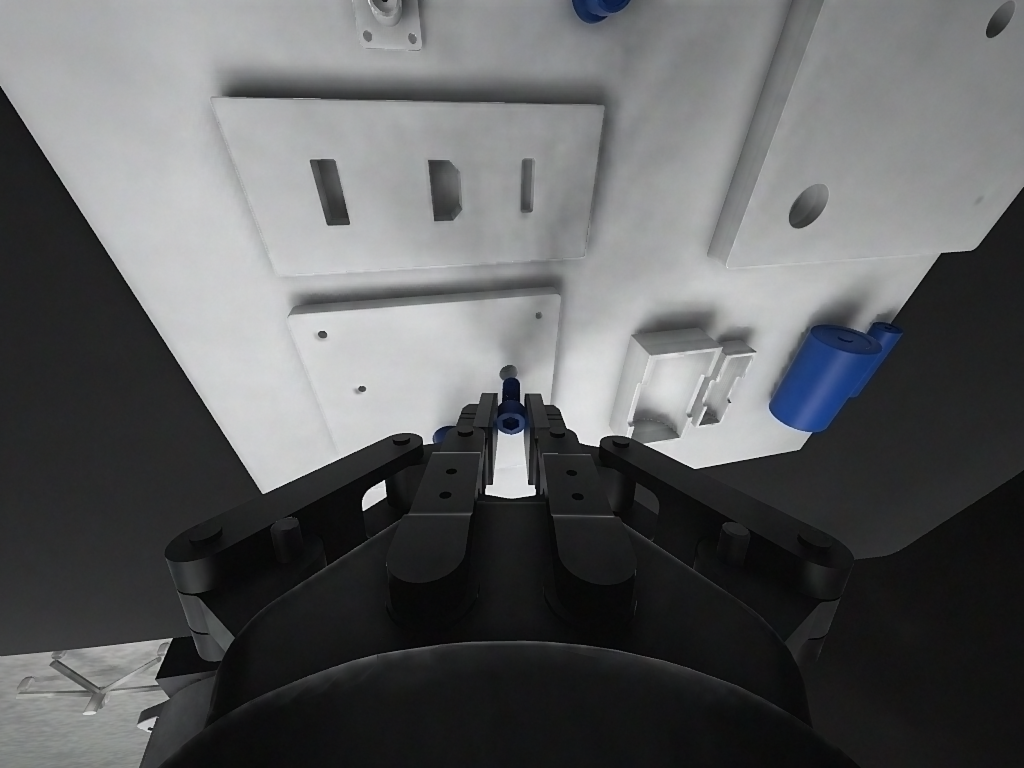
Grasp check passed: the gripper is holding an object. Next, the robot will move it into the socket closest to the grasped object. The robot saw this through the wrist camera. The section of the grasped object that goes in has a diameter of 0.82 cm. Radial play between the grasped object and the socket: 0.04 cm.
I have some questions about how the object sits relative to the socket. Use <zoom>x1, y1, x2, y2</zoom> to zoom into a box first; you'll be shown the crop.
<zoom>470, 350, 570, 450</zoom>
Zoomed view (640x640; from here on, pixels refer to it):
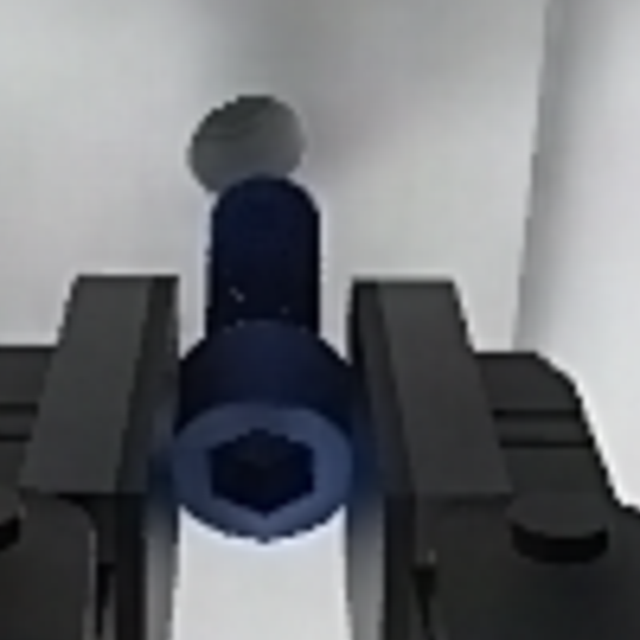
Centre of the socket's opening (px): (248, 148)
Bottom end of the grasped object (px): (264, 215)
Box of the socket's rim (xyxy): [190, 98, 306, 197]
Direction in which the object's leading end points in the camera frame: [0.00, -0.60, 0.80]
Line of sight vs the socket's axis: 38 degrees
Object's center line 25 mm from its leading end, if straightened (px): (345, 438)
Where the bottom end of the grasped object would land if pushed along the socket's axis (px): (249, 176)
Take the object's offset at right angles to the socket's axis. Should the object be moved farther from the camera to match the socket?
No
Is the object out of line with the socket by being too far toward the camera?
No
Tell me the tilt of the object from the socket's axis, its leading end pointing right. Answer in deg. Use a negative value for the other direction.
12
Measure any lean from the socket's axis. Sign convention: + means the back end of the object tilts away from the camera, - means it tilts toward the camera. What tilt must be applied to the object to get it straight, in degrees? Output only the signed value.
+5
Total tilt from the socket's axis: 13 degrees
